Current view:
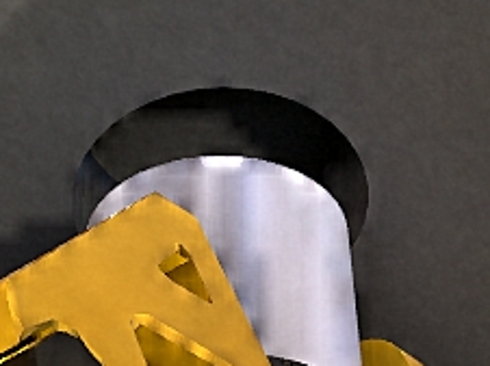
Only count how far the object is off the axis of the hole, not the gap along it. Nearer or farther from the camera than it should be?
nearer

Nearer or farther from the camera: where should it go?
farther

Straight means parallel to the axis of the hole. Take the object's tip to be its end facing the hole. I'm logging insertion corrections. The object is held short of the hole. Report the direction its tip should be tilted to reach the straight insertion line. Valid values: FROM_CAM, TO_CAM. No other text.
FROM_CAM

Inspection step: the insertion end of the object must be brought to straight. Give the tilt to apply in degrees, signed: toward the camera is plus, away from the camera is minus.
-11°

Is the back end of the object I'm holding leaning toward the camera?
No.
